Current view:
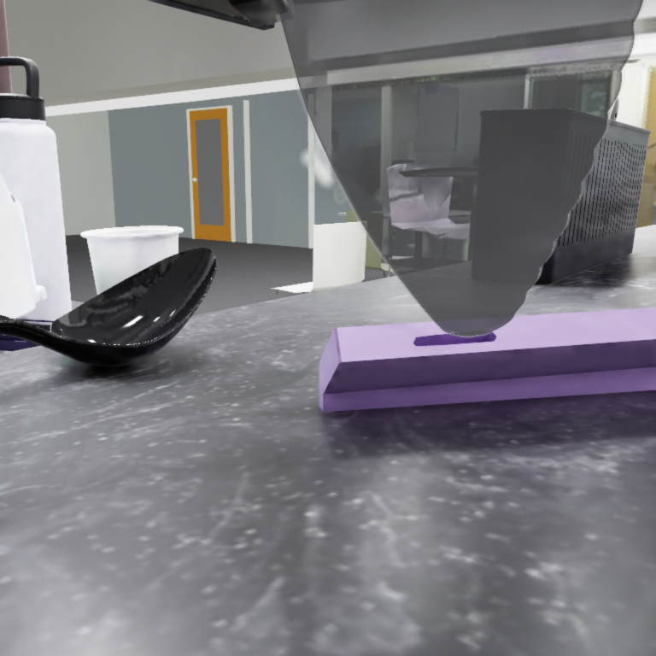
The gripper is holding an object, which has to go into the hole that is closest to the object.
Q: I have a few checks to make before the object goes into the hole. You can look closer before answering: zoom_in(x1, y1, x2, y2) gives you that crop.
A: zoom_in(306, 80, 656, 430)
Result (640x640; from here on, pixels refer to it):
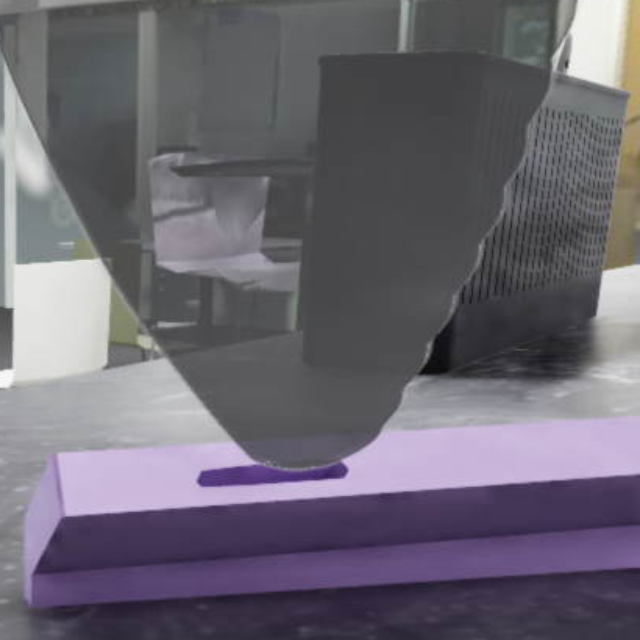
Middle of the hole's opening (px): [272, 473]
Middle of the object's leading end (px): [313, 466]
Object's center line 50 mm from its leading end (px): [308, 252]
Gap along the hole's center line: 3 mm
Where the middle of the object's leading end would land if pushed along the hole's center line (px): [306, 474]

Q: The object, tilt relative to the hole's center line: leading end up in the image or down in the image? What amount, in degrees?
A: Down, 9 deg

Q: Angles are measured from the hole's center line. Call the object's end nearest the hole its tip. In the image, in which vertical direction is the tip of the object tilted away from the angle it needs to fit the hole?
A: Down

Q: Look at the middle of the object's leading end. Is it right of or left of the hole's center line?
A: Right

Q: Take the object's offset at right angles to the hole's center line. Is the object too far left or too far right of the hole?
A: right
